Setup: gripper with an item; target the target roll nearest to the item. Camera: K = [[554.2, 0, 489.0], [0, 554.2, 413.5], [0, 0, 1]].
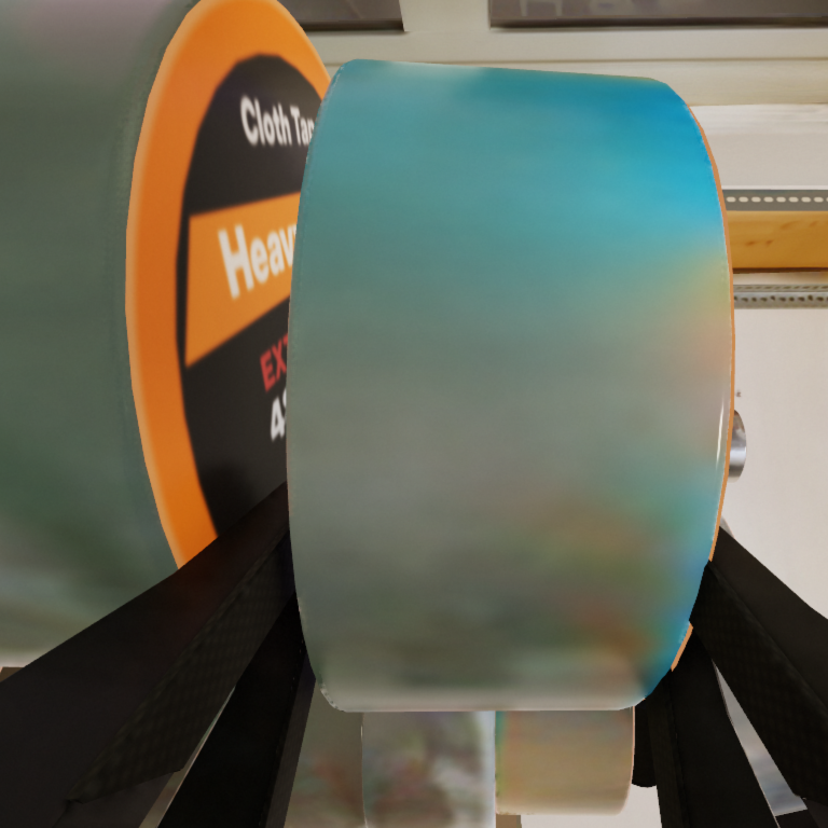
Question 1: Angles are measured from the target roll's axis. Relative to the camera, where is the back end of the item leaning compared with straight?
Away from the camera
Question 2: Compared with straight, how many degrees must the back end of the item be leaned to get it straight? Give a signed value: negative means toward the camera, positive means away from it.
-5°
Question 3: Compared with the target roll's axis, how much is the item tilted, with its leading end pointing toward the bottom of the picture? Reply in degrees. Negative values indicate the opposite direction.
-2
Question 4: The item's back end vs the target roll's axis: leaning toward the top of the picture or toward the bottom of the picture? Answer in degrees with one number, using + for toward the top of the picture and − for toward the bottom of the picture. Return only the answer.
-2
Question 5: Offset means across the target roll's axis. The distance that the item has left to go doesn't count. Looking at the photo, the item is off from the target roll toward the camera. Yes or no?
No
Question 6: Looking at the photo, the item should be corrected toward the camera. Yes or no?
Yes
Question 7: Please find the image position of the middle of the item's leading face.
[368, 397]
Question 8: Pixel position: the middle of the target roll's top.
[321, 348]
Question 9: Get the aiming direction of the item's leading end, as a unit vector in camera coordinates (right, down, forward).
[-1.00, -0.03, -0.06]
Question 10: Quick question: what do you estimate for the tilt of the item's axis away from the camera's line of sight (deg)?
81
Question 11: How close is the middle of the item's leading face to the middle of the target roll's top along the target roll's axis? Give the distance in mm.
9.0 mm
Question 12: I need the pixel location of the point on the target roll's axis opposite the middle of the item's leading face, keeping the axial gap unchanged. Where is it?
[363, 348]
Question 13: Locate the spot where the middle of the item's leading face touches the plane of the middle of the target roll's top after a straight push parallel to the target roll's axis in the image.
[328, 397]
